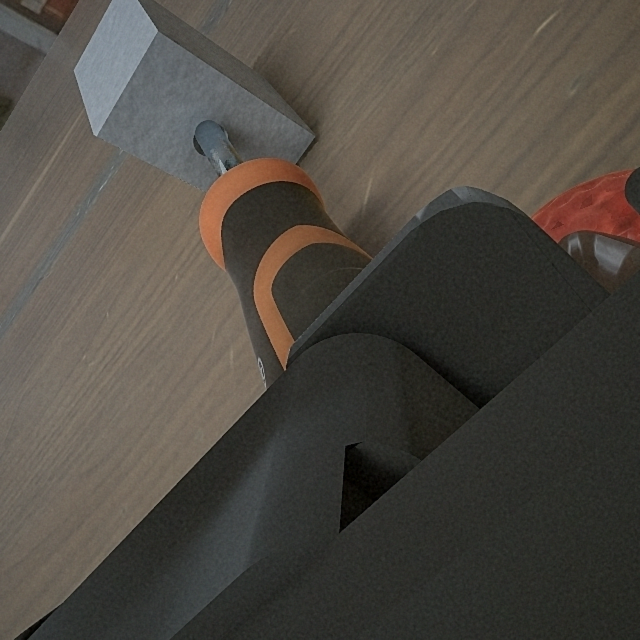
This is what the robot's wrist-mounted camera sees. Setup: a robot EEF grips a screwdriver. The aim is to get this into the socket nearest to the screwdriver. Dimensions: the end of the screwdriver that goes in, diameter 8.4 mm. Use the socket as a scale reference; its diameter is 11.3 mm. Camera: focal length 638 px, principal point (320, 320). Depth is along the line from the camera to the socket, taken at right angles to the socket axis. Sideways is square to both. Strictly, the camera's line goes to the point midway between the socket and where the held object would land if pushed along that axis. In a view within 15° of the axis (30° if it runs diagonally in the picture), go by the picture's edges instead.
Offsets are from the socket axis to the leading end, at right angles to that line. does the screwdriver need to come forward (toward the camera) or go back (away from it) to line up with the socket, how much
back, 3.5 mm
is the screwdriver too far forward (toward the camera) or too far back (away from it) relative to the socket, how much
too far forward, 3.5 mm
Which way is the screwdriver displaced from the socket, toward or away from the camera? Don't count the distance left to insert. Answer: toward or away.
toward
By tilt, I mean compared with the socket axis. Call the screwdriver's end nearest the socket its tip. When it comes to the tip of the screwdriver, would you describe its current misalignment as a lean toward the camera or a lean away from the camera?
Toward
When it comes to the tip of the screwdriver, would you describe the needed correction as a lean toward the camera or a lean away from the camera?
Away
